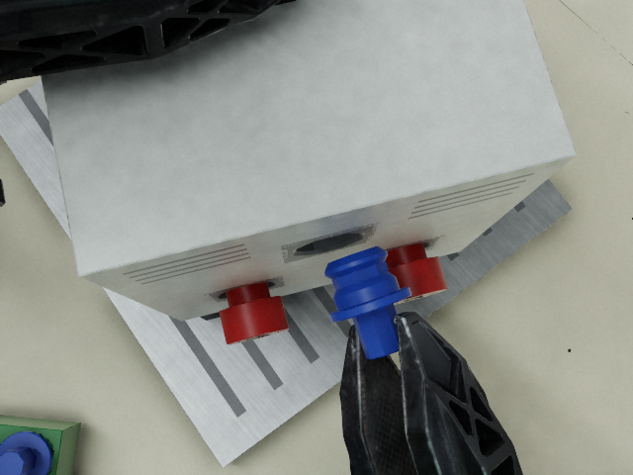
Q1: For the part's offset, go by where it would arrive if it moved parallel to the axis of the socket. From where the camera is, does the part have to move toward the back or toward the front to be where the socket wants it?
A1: back
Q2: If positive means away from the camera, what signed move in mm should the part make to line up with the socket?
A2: +7.7 mm
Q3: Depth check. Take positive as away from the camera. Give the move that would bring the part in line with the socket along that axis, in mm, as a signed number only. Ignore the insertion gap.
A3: +7.7
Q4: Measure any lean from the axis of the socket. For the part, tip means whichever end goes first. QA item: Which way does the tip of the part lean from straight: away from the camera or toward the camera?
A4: The tip leans 7° toward the camera.
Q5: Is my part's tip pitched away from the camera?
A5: No.
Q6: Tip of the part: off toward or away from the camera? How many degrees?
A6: Toward, 7°
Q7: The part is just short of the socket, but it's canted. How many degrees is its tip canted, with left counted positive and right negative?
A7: +5°
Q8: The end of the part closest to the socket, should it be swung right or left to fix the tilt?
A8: It should be swung right.
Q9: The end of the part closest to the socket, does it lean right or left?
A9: It leans left.
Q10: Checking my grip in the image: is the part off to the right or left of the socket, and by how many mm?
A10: Right, 5.9 mm
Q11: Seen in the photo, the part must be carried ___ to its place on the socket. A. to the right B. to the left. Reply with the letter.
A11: B
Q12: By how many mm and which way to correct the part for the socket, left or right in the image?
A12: 5.9 mm left
